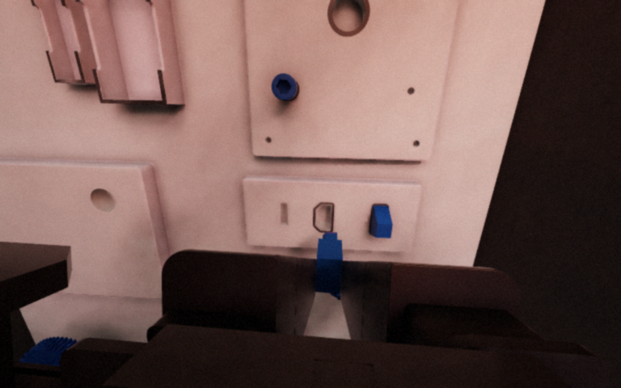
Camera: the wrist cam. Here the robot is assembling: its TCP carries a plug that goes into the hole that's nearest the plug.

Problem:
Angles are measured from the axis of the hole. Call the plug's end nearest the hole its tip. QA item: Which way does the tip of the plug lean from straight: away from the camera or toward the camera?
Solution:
The tip leans 5° toward the camera.
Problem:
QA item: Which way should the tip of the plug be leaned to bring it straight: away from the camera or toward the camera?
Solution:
The tip should be leaned 5° away from the camera.
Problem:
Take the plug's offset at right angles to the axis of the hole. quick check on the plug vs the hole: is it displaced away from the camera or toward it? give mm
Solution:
away from the camera, 3.6 mm
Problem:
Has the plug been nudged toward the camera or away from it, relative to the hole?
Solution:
Away from it
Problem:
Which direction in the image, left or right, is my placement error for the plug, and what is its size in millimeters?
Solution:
Right, 3.6 mm
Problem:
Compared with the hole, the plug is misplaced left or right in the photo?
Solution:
Right
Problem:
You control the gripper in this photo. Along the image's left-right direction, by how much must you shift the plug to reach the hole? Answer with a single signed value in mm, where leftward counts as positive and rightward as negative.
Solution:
+3.6 mm
